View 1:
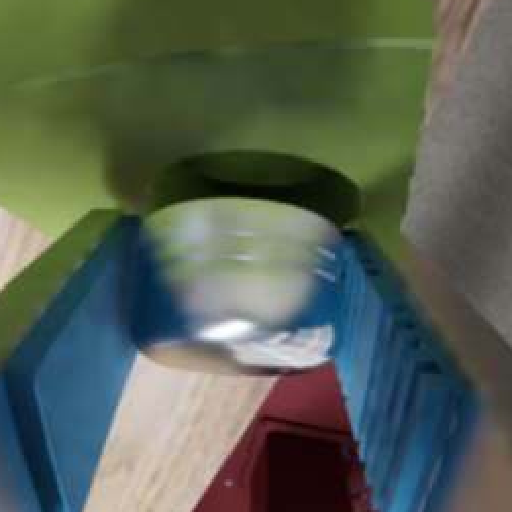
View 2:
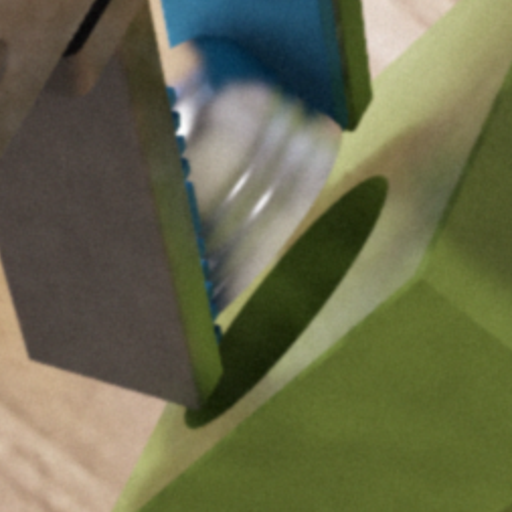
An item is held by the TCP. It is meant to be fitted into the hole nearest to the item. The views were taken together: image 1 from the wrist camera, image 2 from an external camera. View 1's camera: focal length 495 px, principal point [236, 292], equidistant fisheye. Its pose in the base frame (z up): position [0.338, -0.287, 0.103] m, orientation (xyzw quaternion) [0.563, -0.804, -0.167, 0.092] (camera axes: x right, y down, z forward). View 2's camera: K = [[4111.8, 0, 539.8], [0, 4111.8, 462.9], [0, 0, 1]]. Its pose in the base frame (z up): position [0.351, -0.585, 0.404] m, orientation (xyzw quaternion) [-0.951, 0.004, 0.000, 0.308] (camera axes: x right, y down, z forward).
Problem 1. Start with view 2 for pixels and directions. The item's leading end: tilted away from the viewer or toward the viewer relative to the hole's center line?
Away

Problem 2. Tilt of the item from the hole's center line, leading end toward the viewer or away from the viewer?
Away
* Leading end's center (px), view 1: [240, 244]
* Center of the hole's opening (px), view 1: [255, 203]
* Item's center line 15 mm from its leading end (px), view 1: [236, 333]
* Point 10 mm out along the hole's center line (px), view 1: [251, 257]
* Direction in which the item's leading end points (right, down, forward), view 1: [0.05, -0.96, 0.27]
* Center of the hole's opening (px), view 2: [285, 301]
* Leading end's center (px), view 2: [248, 234]
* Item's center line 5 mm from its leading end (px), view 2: [216, 208]
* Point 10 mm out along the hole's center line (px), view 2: [220, 250]
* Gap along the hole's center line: 8.9 mm
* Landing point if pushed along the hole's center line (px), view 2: [306, 279]
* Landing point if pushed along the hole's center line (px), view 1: [244, 195]
